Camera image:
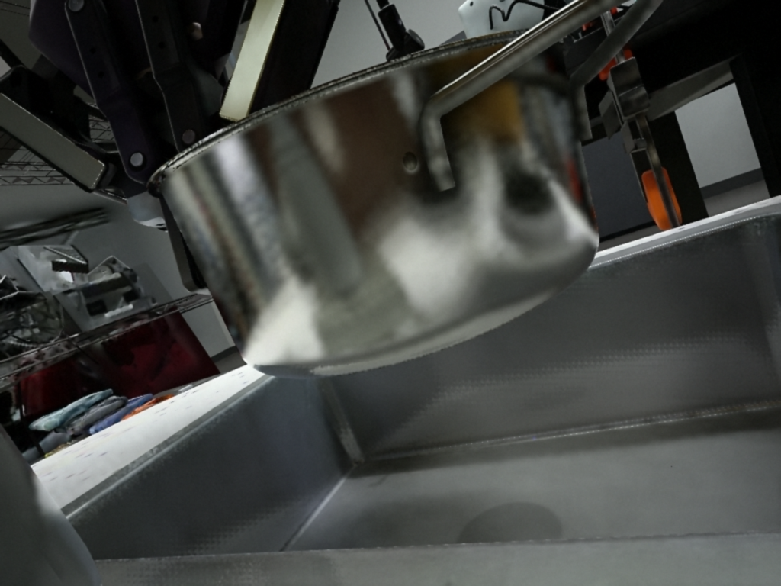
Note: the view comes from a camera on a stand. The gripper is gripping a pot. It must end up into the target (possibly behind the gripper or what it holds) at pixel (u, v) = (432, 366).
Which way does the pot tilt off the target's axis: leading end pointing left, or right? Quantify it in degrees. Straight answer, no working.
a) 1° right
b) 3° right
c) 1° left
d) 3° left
d

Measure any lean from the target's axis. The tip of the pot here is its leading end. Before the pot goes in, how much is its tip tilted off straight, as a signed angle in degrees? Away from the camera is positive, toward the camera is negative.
+4°

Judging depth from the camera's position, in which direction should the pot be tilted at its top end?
Away from the camera's position

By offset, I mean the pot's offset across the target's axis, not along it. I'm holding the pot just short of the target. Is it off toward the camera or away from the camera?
It's off away from the camera.

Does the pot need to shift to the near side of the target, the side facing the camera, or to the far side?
near

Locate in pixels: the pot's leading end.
(419, 309)

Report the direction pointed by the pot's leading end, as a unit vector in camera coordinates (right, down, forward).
[0.32, 0.93, 0.18]

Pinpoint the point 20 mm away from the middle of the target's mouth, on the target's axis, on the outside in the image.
(409, 309)

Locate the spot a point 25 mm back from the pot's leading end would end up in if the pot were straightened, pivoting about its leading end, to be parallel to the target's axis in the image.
(392, 240)

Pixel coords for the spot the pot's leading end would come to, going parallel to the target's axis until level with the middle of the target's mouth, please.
(438, 355)

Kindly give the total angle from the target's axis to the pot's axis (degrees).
5
